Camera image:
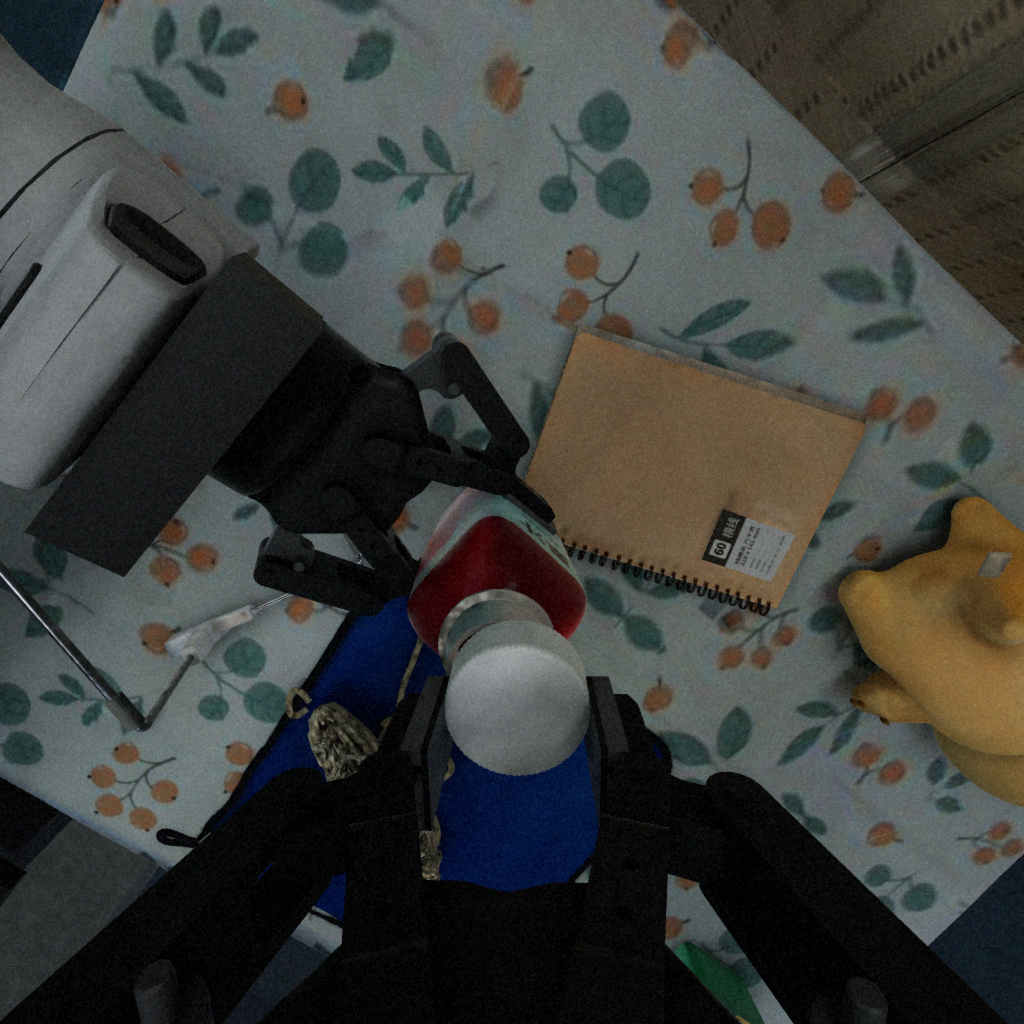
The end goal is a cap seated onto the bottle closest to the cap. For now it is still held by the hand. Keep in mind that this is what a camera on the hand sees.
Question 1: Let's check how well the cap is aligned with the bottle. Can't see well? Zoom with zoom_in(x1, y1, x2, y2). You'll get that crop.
zoom_in(410, 500, 650, 740)
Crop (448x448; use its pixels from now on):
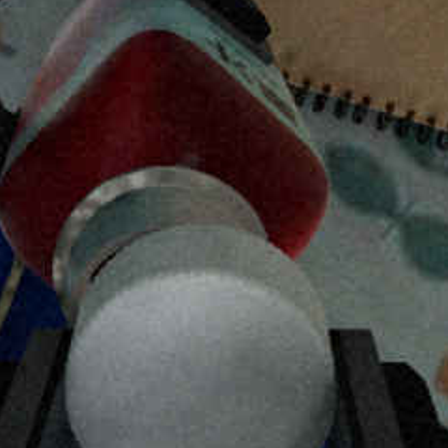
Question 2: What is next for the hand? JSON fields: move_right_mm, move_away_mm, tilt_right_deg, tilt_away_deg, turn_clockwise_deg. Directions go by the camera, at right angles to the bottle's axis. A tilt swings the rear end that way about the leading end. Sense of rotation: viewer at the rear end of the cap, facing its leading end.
{"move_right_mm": -6.1, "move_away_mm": -0.1, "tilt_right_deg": 3, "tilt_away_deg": 2, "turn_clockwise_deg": 0}
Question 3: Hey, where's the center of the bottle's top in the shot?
(163, 317)
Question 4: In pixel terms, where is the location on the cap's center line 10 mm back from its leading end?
(200, 374)
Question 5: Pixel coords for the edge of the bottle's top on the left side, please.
(64, 322)
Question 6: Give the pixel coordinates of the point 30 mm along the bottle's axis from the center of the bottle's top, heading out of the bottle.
(164, 427)
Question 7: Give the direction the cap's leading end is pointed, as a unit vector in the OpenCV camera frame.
[0.03, -0.21, 0.98]
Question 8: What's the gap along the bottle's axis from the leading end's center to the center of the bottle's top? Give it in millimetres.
7.7 mm
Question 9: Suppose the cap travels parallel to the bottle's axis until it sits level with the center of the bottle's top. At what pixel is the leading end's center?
(200, 316)
